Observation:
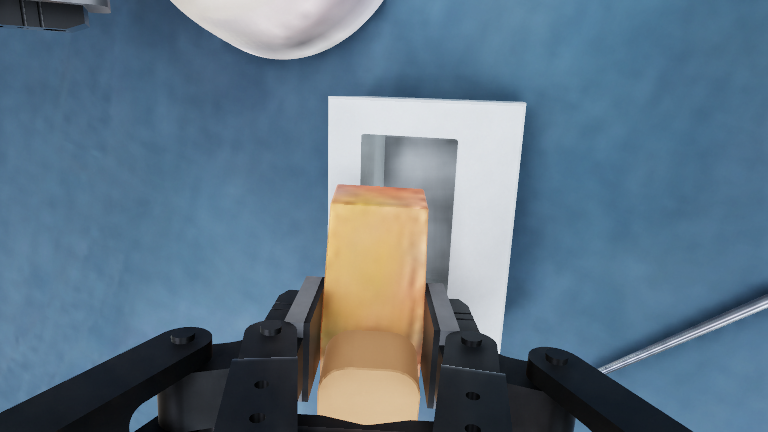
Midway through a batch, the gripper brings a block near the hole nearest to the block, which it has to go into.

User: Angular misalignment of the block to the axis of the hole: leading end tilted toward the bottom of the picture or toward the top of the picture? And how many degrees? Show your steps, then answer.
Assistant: Leading end at (375, 266)
50 mm back along its center line: (371, 348)
If it were straight, that would be at (324, 327)
The difference has a component of 17.9 px toward the bottom of the picture
At about 3.32 px/mm, that's 17.9 / 3.32 = 5.4 mm
Its back end leans asin(5.4 / 50) = 6° that way, so its leading end points toward the top of the picture
So: Up, 6°
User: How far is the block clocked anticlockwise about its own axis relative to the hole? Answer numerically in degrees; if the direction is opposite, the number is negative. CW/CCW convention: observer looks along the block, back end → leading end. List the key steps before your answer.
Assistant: Across its leading end, its midline runs from (334, 264) to (416, 268)
Matched to the hole, that would run from (334, 265) to (417, 267)
So it's rolled about 2° clockwise
So: -2
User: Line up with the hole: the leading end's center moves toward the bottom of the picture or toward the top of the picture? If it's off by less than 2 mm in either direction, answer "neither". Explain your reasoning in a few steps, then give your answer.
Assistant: Leading end at (375, 266), hole at (404, 225)
Gap along the axis ≈ 8.7 mm
Pushed straight in, it lands at (382, 258)
Its miss has a component of 34.6 px toward the bottom of the picture
Scale that way ≈ 2.5 px/mm
Offset = 34.6 / 2.5 = 13.8 mm
So: Up
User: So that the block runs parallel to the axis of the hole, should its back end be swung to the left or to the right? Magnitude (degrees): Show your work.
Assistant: Leading end at (375, 266)
50 mm back along its center line: (371, 348)
If it were straight, that would be at (324, 327)
The difference has a component of 44.7 px to the right
At about 3.49 px/mm, that's 44.7 / 3.49 = 12.8 mm
Its back end leans asin(12.8 / 50) = 15° that way, so its leading end points to the left
So: Left, 15°
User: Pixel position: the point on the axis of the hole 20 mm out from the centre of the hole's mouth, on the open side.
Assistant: (391, 241)
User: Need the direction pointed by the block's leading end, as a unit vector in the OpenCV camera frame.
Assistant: [0.01, -0.35, 0.94]
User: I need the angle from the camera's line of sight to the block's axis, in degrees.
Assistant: 27°
